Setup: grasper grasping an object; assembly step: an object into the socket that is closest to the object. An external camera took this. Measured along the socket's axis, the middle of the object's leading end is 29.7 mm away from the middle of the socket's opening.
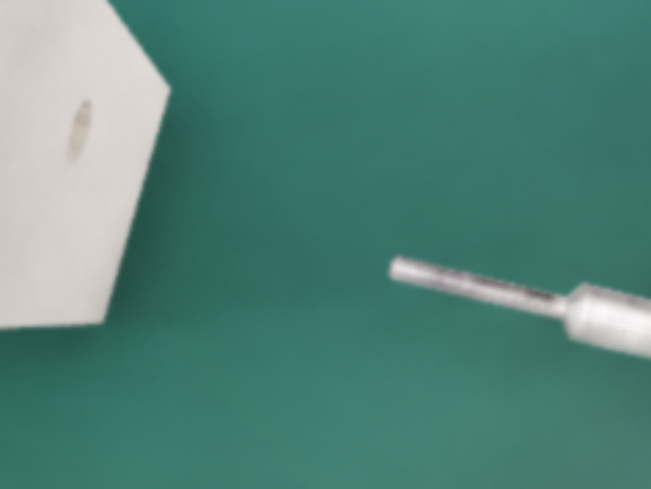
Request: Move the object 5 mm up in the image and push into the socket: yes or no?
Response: Yes. It's already straight, so go ahead.

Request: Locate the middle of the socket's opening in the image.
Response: (79, 132)

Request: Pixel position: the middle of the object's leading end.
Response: (390, 266)

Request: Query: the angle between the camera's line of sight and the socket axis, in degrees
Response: 77

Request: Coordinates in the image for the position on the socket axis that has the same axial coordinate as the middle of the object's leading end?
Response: (403, 217)

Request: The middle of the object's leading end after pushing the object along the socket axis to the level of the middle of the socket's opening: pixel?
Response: (65, 185)

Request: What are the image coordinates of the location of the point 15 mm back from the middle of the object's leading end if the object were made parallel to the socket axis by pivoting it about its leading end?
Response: (536, 303)

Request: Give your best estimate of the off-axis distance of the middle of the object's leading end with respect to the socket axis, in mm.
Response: 5

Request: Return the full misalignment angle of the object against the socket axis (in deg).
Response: 1
